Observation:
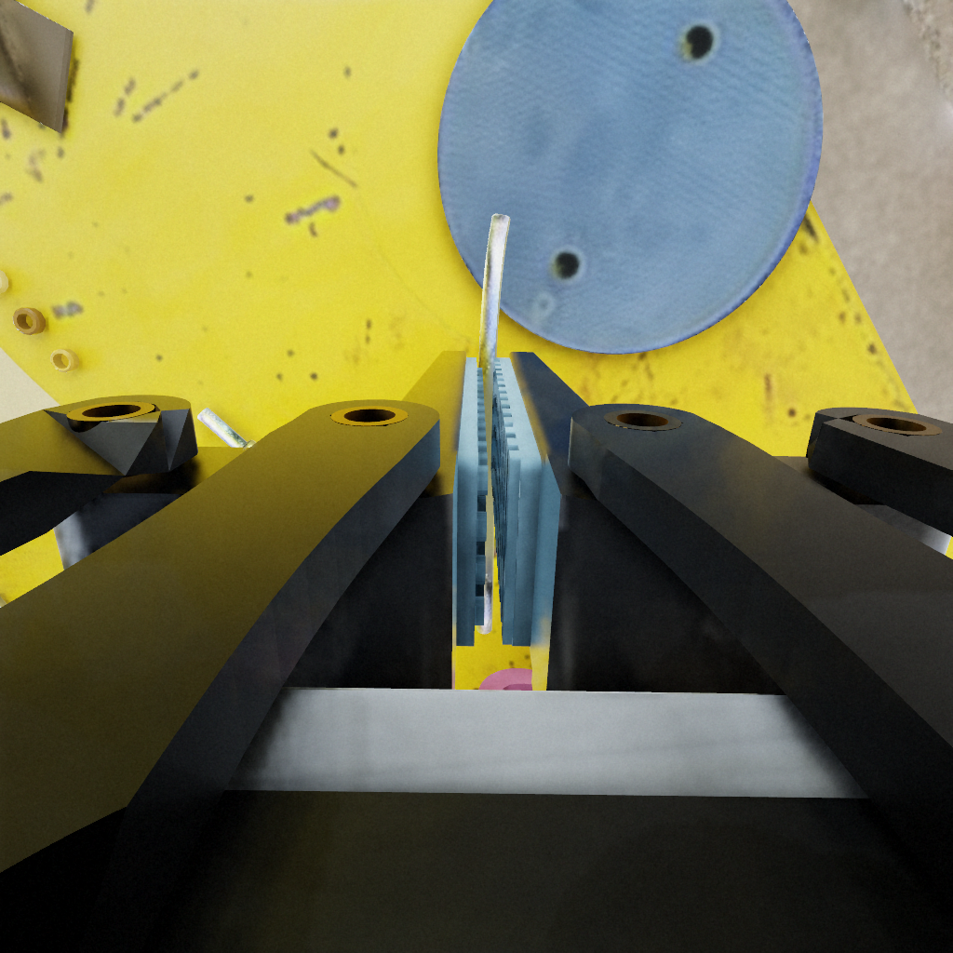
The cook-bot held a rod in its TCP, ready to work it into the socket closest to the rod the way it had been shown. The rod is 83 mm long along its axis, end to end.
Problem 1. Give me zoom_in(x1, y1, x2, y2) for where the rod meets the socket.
zoom_in(380, 490, 630, 740)
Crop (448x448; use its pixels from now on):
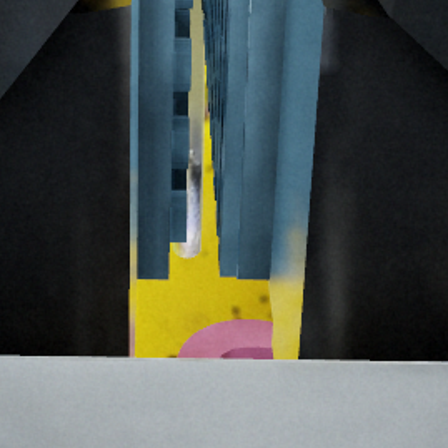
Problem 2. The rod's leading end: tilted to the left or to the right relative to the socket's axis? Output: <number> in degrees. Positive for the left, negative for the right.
-0.7
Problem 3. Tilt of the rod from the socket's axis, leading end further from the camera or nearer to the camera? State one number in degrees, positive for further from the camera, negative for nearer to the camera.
-2.8
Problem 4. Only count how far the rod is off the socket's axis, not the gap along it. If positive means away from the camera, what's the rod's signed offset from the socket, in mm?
+3.7 mm
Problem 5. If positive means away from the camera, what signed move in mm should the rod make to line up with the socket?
-3.7 mm
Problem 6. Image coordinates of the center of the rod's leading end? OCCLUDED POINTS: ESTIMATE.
(186, 252)
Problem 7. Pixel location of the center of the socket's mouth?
(255, 367)
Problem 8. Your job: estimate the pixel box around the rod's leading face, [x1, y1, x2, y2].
[172, 245, 200, 259]
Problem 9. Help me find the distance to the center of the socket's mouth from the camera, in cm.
13.6 cm
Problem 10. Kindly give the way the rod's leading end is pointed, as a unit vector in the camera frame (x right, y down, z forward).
[-0.03, 0.97, 0.26]
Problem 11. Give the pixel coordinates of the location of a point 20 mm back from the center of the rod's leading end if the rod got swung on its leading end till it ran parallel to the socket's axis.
(193, 98)
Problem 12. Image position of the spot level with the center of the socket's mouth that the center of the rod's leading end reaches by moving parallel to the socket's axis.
(182, 341)
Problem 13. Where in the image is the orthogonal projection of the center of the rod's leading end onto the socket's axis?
(261, 275)
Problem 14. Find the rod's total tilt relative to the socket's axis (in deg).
2.9
